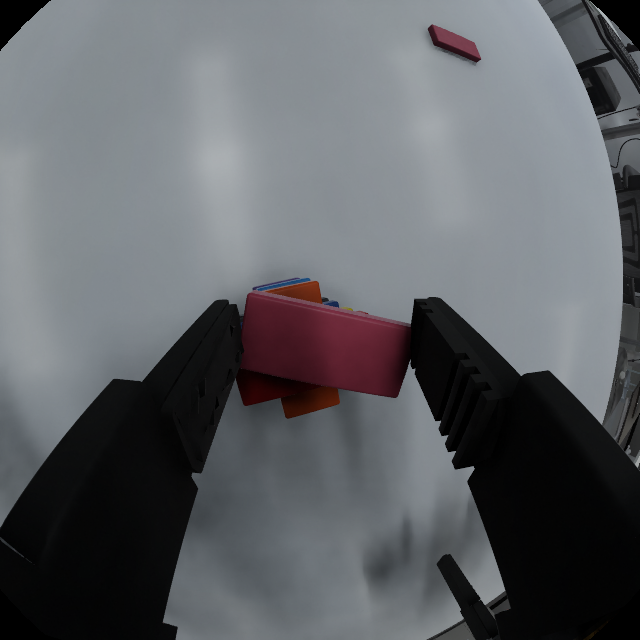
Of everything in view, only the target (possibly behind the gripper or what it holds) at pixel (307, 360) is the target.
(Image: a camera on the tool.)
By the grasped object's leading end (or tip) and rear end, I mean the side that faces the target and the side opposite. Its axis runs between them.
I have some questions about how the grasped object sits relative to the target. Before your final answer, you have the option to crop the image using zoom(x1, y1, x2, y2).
zoom(160, 170, 480, 490)
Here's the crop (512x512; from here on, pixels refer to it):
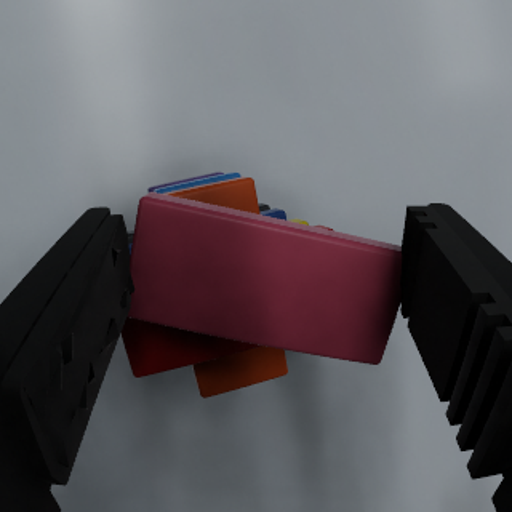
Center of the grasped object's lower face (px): (266, 275)
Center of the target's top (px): (235, 305)
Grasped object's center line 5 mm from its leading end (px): (267, 285)
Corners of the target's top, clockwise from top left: (104, 280), (336, 226), (348, 323), (133, 382)
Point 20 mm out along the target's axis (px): (267, 345)
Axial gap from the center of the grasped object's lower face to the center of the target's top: 7.6 mm
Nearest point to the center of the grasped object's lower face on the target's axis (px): (245, 318)
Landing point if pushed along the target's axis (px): (254, 265)

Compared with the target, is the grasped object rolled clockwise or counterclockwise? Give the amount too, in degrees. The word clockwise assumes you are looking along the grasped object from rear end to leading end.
22° clockwise

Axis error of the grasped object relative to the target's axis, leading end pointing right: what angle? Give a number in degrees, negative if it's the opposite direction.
15

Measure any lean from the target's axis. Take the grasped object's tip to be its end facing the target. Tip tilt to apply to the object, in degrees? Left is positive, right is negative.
+15°

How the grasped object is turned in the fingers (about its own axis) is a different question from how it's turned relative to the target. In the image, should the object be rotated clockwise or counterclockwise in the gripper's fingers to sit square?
counterclockwise

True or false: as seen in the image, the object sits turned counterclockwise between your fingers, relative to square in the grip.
False

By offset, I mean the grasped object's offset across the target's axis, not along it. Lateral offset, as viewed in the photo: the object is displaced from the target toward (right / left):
Right

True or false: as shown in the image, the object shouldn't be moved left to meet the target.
False

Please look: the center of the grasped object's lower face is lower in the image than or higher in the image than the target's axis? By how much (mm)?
7.1 mm higher

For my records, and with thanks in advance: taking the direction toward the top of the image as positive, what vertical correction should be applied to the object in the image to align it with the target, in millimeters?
-7.1 mm

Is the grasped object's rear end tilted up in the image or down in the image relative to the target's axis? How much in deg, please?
4° down
